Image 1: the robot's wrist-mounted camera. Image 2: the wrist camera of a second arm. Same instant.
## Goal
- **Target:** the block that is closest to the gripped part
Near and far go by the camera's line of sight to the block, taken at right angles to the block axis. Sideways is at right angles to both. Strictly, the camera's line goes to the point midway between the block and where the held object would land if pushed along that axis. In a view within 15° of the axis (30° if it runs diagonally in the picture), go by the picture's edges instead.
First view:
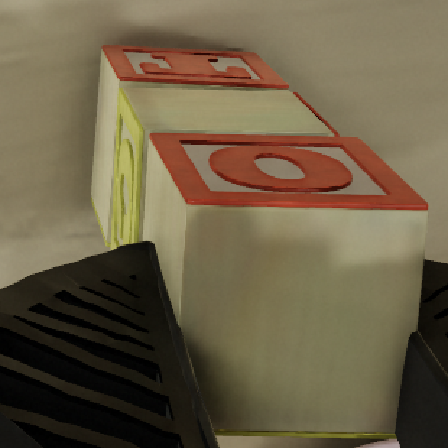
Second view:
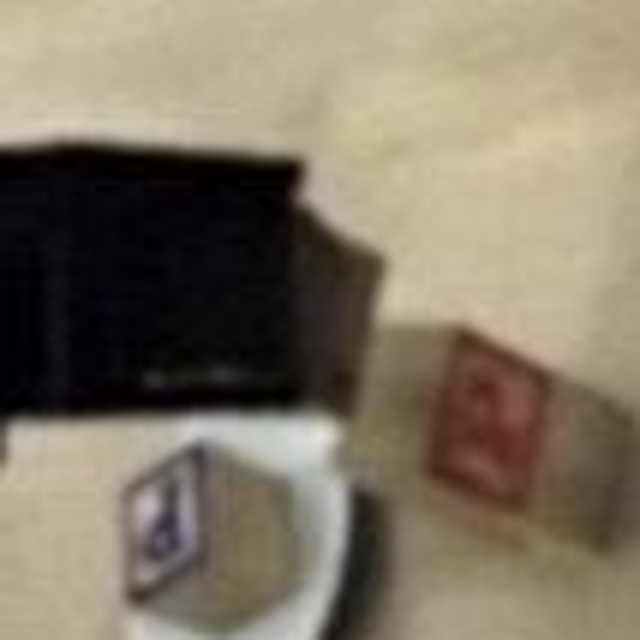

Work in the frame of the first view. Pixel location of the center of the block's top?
(234, 223)
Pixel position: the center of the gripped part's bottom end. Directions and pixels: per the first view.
(246, 238)
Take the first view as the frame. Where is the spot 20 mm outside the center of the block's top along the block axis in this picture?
(262, 267)
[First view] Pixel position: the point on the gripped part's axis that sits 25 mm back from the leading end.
(290, 309)
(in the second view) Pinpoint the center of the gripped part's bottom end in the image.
(321, 341)
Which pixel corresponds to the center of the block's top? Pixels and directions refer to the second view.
(391, 395)
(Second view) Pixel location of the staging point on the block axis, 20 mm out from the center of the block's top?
(320, 359)
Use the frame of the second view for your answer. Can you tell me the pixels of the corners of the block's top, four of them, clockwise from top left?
(360, 321), (460, 320), (425, 473), (325, 469)
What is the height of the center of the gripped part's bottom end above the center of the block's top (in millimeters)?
19 mm
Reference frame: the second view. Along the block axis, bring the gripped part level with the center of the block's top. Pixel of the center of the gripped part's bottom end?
(388, 376)
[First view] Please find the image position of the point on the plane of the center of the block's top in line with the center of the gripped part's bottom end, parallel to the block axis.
(221, 199)
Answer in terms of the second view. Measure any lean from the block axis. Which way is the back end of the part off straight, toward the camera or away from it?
Toward the camera, by 2°.
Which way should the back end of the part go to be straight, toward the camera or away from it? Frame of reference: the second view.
Away from the camera, by 2°.
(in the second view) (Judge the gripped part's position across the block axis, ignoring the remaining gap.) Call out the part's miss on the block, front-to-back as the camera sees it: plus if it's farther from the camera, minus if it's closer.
+3 mm
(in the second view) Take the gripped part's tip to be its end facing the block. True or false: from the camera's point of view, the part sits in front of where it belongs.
False
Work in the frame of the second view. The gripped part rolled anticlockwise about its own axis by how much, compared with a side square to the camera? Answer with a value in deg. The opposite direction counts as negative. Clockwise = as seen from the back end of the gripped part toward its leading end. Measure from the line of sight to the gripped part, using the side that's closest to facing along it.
15
